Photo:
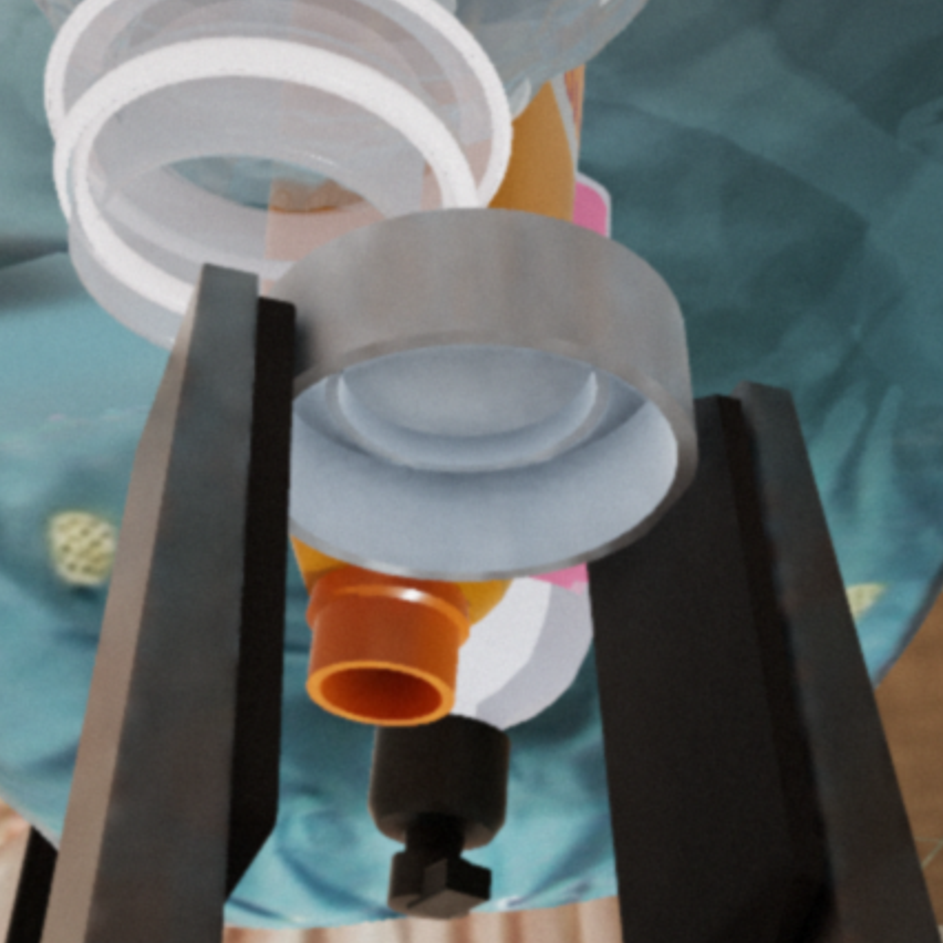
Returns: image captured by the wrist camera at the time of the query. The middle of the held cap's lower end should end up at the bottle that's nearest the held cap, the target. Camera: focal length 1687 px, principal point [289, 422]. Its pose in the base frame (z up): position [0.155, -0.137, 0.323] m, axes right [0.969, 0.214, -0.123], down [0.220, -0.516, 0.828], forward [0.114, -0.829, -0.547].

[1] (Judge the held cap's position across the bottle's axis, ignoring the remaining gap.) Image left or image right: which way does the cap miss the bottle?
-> Image right
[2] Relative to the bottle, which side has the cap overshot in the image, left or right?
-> Right
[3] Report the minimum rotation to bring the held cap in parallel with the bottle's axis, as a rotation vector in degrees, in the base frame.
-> [2, -4, 0]
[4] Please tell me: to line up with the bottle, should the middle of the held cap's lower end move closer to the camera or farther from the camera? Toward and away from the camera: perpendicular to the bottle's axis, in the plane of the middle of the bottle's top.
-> closer
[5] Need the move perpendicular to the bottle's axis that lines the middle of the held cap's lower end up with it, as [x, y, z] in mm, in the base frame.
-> [-17.8, -1.2, 0.0]
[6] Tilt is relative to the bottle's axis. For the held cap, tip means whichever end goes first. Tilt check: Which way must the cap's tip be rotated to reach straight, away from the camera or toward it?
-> The tip must be rotated 2° toward the camera.
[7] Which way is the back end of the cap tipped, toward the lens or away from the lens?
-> Toward the lens
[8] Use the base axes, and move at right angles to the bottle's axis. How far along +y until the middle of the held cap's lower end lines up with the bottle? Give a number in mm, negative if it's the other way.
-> -1.2
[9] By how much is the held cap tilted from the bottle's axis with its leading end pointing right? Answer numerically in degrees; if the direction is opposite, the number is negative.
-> -4
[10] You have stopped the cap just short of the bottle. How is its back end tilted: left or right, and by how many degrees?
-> Right, 4°
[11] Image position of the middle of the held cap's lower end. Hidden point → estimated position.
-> [465, 343]
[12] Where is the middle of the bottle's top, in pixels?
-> [252, 266]
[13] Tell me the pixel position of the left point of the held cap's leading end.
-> [251, 329]
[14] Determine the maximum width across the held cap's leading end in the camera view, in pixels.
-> 431 px
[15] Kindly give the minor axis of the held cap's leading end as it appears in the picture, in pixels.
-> 262 px
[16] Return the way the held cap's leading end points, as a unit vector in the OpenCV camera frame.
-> [0.05, -0.82, 0.57]
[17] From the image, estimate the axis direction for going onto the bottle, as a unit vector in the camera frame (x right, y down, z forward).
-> [0.12, -0.83, 0.55]
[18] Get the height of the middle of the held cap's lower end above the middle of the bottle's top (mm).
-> 3.5 mm
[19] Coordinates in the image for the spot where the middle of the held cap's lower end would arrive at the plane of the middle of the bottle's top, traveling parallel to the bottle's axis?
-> [468, 308]
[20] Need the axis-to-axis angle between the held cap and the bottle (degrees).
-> 5°
